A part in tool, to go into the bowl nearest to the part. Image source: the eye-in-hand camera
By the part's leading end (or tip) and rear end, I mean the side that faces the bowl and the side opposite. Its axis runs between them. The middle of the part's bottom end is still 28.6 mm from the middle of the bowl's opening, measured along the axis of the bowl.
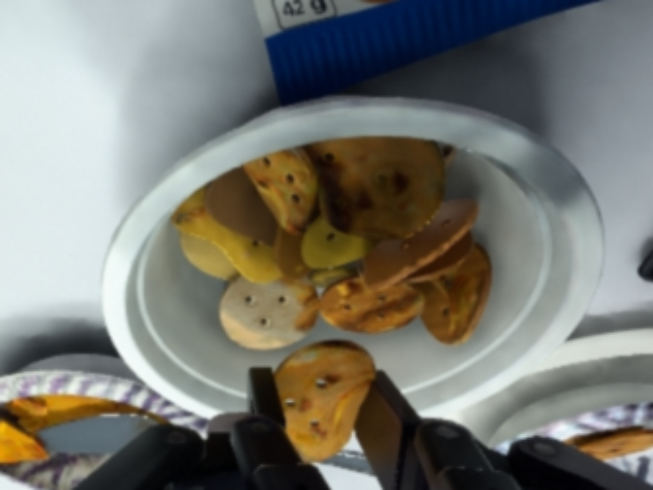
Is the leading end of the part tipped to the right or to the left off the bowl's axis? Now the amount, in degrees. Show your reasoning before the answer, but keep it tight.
Leading end at (310, 401)
10 mm back along its center line: (311, 428)
If it were straight, that would be at (313, 430)
The difference has a component of 1.9 px to the left
At about 3.47 px/mm, that's 1.9 / 3.47 = 0.5 mm
Its rear end leans asin(0.5 / 10) = 3° that way, so its leading end points to the right
Final answer: right, 3°
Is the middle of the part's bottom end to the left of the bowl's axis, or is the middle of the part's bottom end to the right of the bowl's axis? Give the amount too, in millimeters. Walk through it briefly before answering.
Leading end at (310, 401), bowl at (334, 325)
Gap along the axis ≈ 28.6 mm
Pushed straight in, it lands at (304, 328)
Its miss has a component of 30.8 px to the left
Scale that way ≈ 3.04 px/mm
Offset = 30.8 / 3.04 = 10.1 mm
Final answer: left, 10.1 mm
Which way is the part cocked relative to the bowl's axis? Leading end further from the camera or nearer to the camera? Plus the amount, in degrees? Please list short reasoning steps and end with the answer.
If it were straight, the part would be seen about 58° from end-on
It's seen about 51° from end-on
Its rear end leans 58 - 51 = 7° nearer to the camera, so its leading end points further from the camera
Final answer: further, 7°
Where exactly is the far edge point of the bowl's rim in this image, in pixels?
(343, 428)
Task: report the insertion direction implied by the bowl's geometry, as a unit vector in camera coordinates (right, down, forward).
[0.04, -0.77, 0.63]
